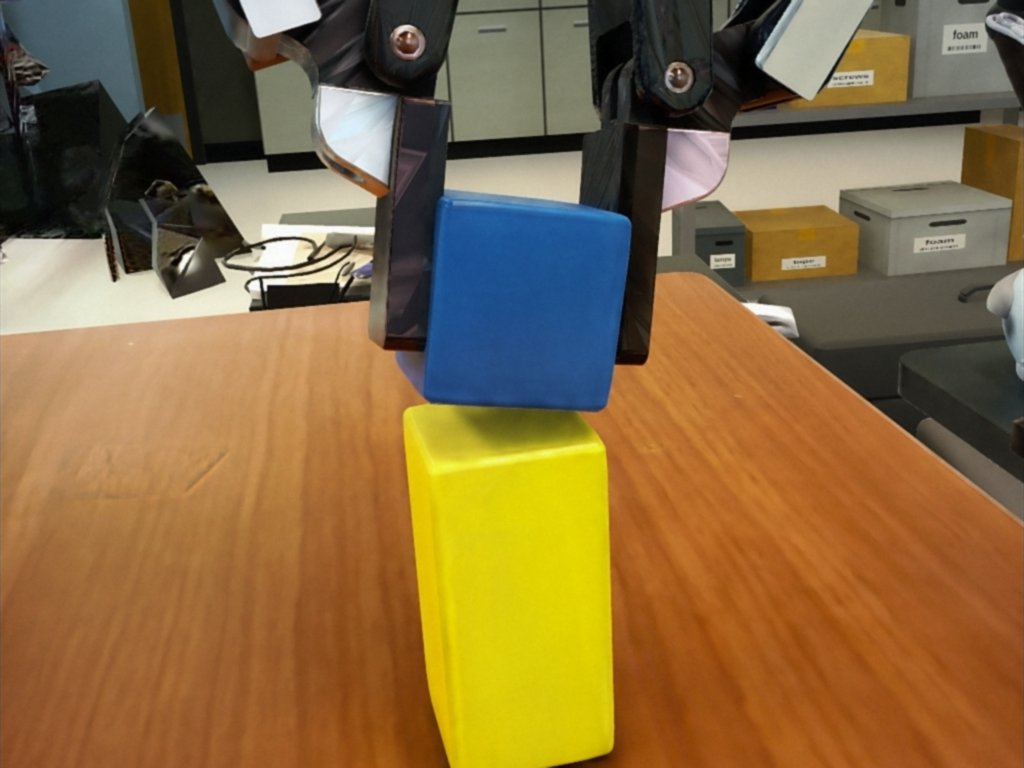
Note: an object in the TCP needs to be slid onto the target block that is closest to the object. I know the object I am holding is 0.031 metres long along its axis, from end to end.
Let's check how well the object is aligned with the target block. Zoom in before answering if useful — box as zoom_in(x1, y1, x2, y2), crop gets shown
zoom_in(270, 90, 700, 520)
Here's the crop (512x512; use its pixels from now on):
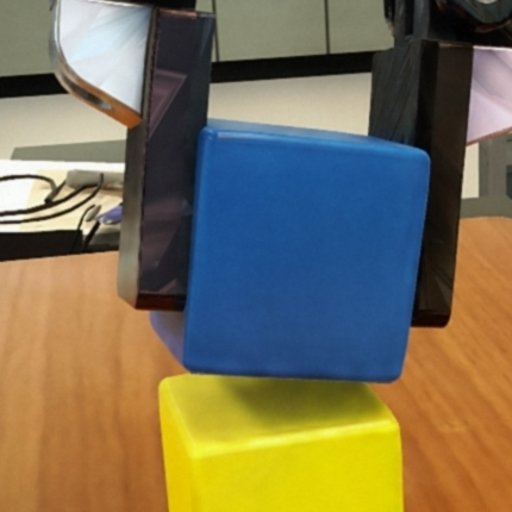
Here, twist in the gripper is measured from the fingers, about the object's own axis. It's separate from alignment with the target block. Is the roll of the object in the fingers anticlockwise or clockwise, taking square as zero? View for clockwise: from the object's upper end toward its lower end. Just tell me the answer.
anticlockwise
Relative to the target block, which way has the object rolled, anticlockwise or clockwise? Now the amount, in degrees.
1.2 degrees anticlockwise
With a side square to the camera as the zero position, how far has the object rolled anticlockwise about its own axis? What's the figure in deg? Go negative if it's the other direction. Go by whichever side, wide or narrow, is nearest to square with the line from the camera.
15.2
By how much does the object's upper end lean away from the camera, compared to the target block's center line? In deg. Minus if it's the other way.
8.2
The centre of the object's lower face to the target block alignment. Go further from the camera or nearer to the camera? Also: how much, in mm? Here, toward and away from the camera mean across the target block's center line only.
0 mm
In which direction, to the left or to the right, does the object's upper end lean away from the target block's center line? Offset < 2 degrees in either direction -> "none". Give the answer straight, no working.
right
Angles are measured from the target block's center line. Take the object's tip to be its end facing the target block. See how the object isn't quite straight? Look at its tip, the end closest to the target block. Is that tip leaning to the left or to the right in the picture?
Left
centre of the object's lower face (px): (269, 355)
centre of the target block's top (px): (272, 395)
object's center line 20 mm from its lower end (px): (285, 211)
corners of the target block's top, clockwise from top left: (155, 373), (345, 348), (403, 420), (186, 451)
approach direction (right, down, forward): [0.05, 0.94, 0.34]
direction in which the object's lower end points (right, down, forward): [-0.11, 0.97, 0.20]
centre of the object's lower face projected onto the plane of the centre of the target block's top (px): (271, 396)
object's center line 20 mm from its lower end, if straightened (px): (260, 214)
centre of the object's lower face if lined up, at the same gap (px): (270, 354)
